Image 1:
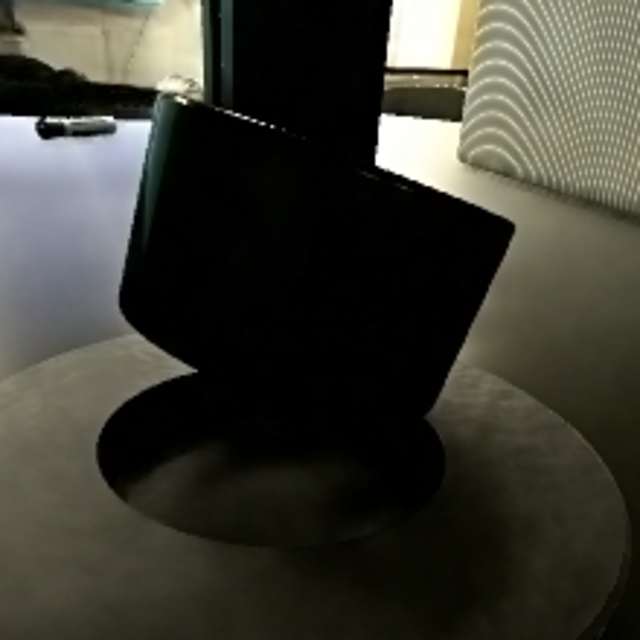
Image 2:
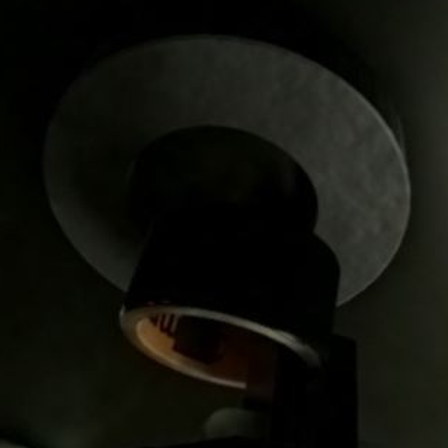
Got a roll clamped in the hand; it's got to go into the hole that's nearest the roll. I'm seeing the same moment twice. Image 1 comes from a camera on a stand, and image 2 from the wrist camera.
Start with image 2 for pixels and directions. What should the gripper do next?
Swing the roll's rear end 4° to the right and 16° toward the viewer, pivoting on its leading end. Move the roll 7.9 mm to the left and 5.9 mm toward the viewer. Then push it straight in.

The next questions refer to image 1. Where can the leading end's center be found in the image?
(281, 346)

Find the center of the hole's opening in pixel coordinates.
(273, 434)

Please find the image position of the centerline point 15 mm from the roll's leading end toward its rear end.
(315, 243)

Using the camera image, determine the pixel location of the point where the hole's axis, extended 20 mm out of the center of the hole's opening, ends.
(278, 293)

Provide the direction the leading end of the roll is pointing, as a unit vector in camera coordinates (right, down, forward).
[-0.31, 0.84, 0.44]

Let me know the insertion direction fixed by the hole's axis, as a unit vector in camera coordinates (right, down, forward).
[-0.05, 0.83, 0.55]

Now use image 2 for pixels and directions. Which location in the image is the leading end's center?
(243, 256)

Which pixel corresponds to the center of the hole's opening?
(219, 207)

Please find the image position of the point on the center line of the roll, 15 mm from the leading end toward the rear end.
(228, 311)

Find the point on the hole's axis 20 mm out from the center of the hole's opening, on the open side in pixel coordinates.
(206, 265)

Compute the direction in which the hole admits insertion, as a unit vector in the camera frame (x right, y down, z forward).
[0.06, -0.52, 0.85]

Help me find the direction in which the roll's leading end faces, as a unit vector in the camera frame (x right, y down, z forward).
[0.18, -0.71, 0.68]

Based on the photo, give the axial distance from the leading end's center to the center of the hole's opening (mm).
9.3

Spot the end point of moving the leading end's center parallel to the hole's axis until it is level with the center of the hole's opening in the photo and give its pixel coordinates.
(247, 231)

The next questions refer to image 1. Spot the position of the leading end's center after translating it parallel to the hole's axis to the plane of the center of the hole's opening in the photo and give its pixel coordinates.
(279, 402)
